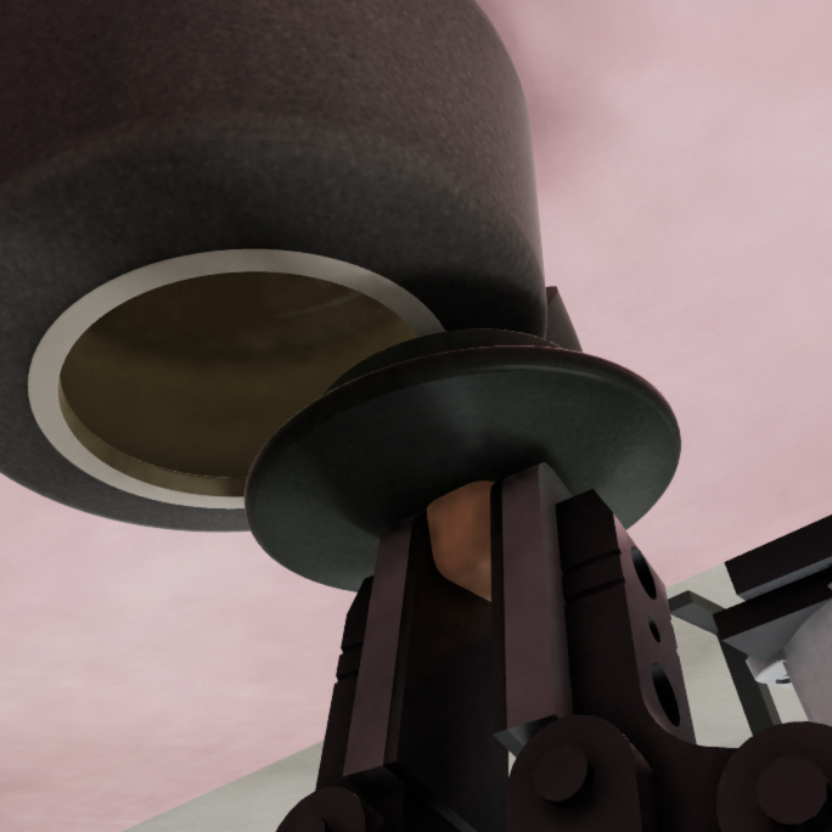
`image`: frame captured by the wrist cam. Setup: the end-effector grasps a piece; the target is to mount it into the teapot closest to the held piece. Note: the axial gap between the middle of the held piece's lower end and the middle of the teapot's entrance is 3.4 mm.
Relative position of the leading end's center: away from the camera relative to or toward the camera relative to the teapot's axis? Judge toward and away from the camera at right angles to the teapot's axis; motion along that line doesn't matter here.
Away
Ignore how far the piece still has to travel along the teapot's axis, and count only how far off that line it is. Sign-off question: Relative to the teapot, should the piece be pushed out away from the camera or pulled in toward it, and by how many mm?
In toward the camera, 7.0 mm
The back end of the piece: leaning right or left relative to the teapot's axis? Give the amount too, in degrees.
Left, 1 deg
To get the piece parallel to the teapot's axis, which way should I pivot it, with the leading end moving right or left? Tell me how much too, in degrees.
Left, 1 deg
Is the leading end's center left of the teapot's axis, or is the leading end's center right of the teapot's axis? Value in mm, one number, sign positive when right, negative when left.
+27.6
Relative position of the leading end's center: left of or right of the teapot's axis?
Right
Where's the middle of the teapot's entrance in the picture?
(253, 402)
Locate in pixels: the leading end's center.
(451, 423)
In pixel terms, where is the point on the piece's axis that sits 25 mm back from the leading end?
(482, 578)
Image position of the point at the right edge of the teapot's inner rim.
(433, 377)
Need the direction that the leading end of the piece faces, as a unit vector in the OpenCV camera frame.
[-0.14, -0.80, 0.58]
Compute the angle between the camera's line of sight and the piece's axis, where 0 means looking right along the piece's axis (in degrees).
56 deg
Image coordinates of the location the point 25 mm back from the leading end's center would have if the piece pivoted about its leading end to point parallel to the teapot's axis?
(484, 578)
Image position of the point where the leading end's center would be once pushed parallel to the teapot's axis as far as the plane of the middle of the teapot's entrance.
(447, 404)
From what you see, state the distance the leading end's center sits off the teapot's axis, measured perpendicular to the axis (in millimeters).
28.5 mm
